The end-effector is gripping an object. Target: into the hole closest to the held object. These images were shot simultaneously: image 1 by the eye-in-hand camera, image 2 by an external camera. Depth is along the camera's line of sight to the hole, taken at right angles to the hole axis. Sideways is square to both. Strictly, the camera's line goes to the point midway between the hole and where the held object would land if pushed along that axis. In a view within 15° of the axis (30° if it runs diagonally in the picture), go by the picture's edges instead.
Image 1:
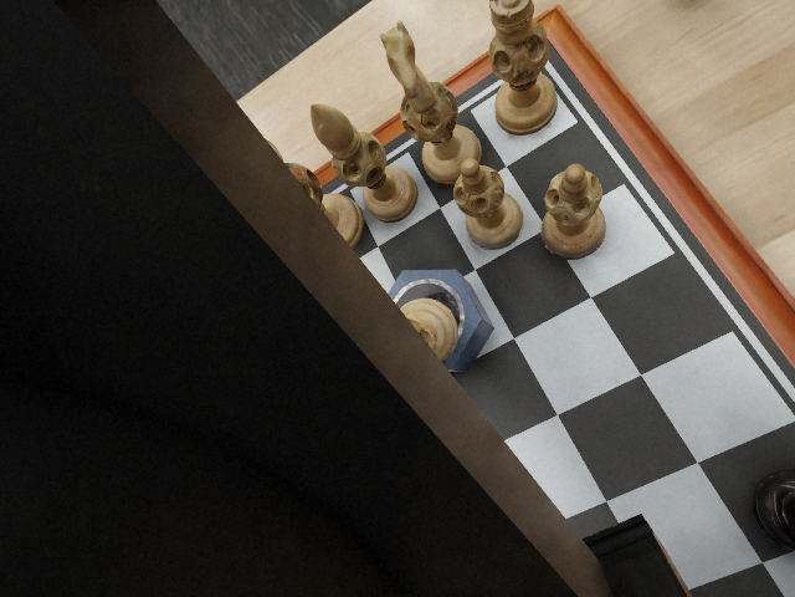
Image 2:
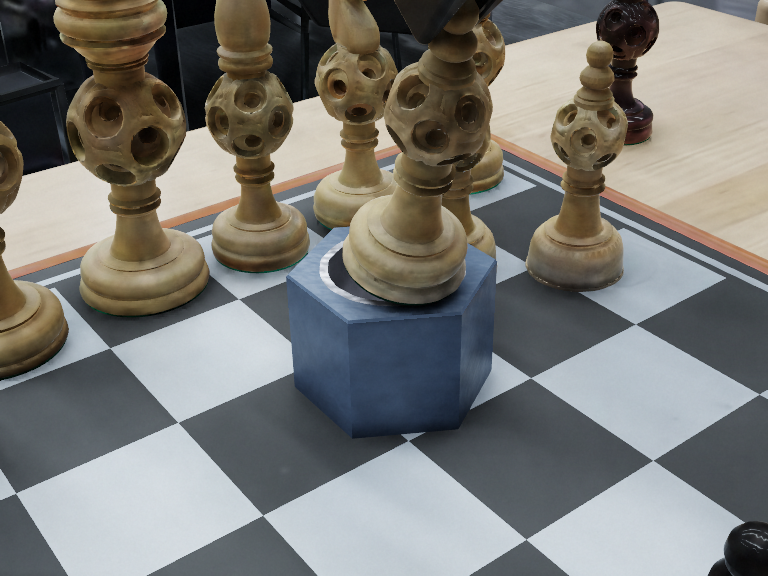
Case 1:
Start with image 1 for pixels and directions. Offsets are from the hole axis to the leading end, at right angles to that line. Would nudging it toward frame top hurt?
No
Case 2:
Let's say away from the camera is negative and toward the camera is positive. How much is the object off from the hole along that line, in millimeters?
+4.1 mm
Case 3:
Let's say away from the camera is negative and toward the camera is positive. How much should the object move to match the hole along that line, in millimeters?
-4.1 mm
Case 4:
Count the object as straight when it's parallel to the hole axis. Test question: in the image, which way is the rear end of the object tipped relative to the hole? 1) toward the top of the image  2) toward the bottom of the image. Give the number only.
2
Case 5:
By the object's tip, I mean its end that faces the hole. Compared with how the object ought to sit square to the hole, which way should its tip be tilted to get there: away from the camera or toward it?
Toward it
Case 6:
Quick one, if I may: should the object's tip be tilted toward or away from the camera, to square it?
Toward
